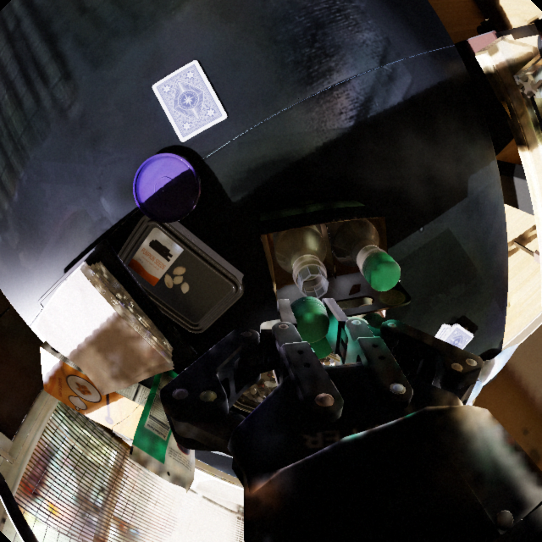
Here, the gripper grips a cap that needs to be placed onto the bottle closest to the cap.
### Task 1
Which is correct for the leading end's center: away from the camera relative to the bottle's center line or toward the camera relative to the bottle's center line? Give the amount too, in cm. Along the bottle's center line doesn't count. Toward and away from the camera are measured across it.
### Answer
away, 0.81 cm
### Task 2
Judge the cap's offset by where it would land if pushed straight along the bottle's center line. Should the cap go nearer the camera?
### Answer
Yes
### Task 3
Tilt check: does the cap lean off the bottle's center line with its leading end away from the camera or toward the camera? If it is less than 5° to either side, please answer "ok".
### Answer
ok
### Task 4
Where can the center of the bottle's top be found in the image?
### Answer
(314, 287)
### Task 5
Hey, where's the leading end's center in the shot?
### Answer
(305, 312)
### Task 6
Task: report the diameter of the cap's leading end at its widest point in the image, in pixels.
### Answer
38 px
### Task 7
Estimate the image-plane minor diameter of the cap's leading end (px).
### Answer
29 px
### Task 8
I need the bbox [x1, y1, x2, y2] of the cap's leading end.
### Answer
[287, 296, 324, 326]
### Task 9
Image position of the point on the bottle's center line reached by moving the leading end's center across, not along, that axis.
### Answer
(318, 297)
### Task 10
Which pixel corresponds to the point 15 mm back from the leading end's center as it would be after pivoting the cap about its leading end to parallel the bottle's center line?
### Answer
(309, 326)
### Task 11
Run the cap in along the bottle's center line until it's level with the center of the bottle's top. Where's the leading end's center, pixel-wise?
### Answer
(303, 300)
